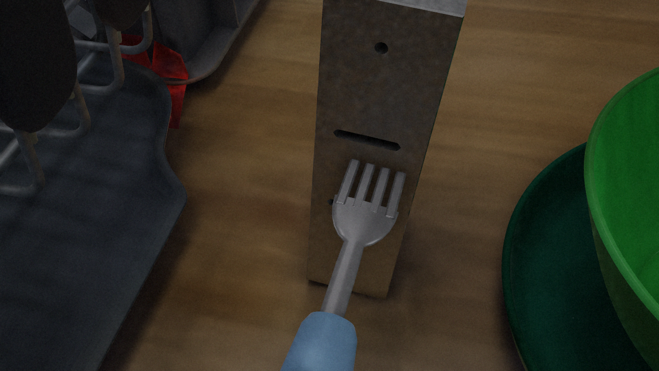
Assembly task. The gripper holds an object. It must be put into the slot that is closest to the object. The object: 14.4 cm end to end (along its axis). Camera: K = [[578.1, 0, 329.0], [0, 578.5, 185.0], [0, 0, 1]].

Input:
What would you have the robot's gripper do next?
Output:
Swing the object's tail end 5° further from the camera, pivoting on its leading end. Shift the object 5.7 mm to the left and 8.2 mm nearer to the camera. Then guide it straight in.
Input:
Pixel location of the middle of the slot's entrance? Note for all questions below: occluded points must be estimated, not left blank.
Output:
(366, 140)
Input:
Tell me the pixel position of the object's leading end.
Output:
(378, 166)
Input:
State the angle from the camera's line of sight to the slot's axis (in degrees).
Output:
45°
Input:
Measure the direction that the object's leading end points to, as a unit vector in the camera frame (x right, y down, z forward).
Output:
[0.26, -0.67, 0.70]
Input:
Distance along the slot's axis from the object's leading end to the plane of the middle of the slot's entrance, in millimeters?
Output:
1.4 mm
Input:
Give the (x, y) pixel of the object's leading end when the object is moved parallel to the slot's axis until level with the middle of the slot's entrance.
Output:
(379, 163)
